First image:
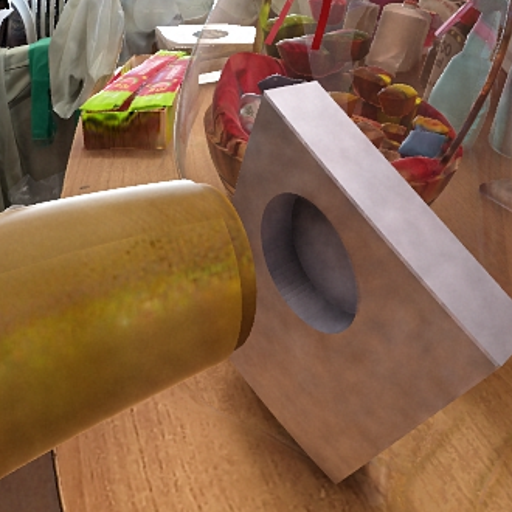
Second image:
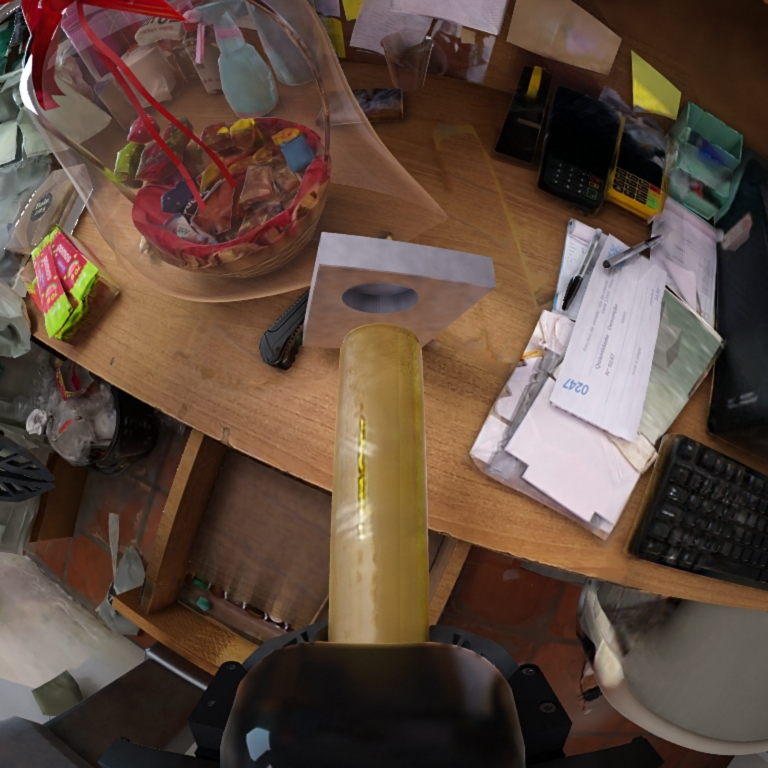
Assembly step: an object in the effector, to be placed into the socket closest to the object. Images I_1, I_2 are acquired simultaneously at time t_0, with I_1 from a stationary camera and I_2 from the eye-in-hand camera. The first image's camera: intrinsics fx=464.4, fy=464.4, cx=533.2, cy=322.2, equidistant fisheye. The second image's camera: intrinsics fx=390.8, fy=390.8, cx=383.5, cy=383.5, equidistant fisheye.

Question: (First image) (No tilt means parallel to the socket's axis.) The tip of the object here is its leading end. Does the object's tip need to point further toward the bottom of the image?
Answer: No

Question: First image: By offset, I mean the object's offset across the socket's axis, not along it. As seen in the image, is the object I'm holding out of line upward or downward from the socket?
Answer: upward

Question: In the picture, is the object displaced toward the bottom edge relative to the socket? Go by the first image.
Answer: No

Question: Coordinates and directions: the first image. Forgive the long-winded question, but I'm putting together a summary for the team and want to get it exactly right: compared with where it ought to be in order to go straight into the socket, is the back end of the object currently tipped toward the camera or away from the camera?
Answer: Toward

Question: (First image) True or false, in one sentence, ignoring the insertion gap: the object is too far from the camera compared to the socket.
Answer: False, it is not too far from the camera.

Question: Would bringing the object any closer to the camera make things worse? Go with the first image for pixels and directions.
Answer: Yes
